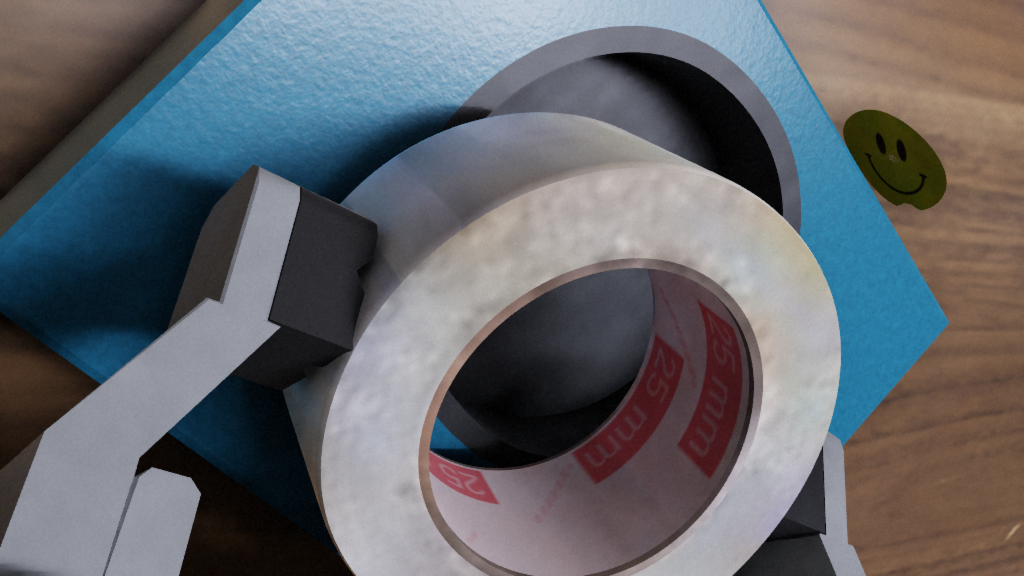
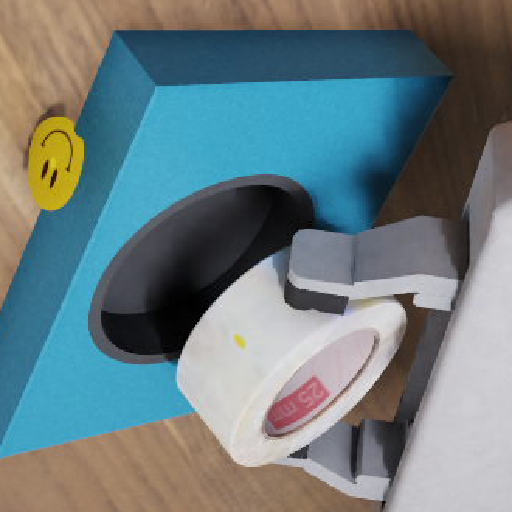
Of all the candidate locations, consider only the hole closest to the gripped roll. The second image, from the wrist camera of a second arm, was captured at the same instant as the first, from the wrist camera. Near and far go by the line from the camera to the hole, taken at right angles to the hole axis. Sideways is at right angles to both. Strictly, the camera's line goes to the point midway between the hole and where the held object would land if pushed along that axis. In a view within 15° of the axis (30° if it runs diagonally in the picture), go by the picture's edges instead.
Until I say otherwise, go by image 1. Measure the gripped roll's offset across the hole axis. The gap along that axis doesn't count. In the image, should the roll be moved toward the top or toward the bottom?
Top

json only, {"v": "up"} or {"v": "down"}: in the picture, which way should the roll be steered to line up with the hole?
{"v": "up"}

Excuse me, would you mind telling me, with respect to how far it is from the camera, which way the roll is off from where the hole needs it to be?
Too near the camera

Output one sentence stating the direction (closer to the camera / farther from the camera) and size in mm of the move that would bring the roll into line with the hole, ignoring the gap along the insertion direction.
Move it 16.4 mm farther from the camera.

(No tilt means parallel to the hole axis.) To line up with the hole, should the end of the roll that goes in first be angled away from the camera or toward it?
toward

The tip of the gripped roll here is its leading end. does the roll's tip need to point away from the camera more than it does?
no

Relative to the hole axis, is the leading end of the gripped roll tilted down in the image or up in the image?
up
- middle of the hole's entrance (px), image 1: (615, 262)
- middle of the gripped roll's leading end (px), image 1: (517, 334)
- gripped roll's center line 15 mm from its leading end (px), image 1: (557, 381)
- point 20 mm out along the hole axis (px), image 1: (688, 299)
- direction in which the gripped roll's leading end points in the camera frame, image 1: [-0.34, -0.36, 0.87]
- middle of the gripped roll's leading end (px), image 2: (263, 318)
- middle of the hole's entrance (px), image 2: (204, 273)
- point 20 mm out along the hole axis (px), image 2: (238, 321)
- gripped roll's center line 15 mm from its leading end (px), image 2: (293, 353)
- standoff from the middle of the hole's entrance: 11.2 mm
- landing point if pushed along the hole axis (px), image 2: (245, 292)
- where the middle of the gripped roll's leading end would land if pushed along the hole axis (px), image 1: (485, 311)
